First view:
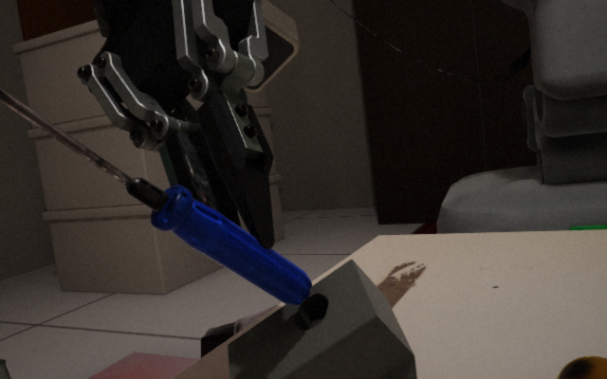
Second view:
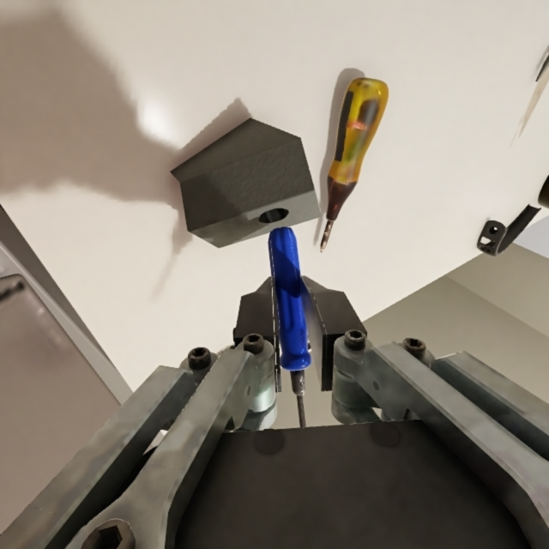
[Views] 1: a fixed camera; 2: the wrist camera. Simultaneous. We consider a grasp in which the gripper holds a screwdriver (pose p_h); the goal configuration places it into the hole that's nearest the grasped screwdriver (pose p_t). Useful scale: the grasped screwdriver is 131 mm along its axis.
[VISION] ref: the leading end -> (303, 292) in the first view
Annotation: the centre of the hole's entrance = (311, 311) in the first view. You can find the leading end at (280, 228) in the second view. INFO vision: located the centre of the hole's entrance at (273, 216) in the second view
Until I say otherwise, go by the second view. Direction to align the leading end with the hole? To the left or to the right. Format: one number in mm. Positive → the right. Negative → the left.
-2.1
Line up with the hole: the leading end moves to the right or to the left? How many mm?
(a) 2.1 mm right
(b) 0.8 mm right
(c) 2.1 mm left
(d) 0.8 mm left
c
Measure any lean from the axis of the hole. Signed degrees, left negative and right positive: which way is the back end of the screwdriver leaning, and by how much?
-7°
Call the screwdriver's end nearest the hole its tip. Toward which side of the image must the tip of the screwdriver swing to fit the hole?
Left
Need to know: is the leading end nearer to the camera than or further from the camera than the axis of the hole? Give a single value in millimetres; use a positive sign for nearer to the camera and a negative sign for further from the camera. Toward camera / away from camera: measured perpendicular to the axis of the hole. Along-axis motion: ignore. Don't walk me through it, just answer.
2.3
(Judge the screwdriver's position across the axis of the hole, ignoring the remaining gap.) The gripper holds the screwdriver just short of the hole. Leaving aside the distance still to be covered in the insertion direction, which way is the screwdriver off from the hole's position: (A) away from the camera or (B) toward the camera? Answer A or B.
B
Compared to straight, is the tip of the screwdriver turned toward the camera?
Yes
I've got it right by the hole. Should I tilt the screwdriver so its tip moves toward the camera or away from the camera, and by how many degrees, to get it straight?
Tip away from the camera, 6°
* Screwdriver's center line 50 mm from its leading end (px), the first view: (204, 227)
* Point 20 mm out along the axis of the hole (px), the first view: (280, 281)
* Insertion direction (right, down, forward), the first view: [0.58, 0.66, 0.48]
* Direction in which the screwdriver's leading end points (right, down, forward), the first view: [0.66, 0.53, 0.53]
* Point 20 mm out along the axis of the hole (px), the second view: (282, 252)
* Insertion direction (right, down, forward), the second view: [-0.21, -0.95, 0.22]
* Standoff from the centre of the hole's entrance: 8.5 mm
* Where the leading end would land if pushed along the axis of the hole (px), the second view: (277, 213)
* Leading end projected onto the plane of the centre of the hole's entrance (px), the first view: (315, 304)
